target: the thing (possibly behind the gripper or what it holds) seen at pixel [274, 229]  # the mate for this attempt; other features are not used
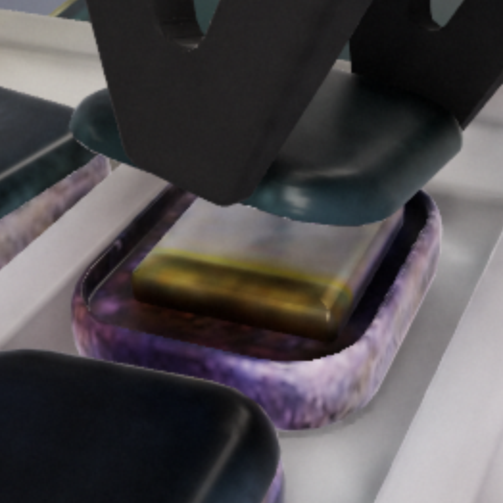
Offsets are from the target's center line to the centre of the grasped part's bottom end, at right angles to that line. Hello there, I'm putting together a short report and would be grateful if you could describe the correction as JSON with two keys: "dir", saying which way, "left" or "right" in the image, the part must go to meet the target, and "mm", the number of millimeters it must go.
{"dir": "left", "mm": 1.4}
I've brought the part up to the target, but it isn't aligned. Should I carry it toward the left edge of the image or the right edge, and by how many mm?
The left edge, 1.4 mm
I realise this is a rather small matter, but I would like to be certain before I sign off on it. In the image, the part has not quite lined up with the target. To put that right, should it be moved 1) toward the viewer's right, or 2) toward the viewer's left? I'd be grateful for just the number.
2
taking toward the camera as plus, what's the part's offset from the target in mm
-1.5 mm
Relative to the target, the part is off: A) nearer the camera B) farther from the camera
B
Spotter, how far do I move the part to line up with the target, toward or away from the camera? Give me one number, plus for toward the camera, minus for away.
+1.5 mm
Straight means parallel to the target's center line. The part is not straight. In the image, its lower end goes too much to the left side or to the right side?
left
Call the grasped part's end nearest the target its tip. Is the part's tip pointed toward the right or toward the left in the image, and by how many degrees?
Toward the left, 11°
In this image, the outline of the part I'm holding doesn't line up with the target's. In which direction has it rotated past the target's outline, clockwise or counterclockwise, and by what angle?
Clockwise, 3°.
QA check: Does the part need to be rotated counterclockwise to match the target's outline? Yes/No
Yes
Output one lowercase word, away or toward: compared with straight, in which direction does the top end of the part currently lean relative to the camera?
away
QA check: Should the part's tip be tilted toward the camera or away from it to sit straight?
The tip should be tilted 7° away from the camera.
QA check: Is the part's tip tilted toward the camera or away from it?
The tip is tilted 7° toward the camera.
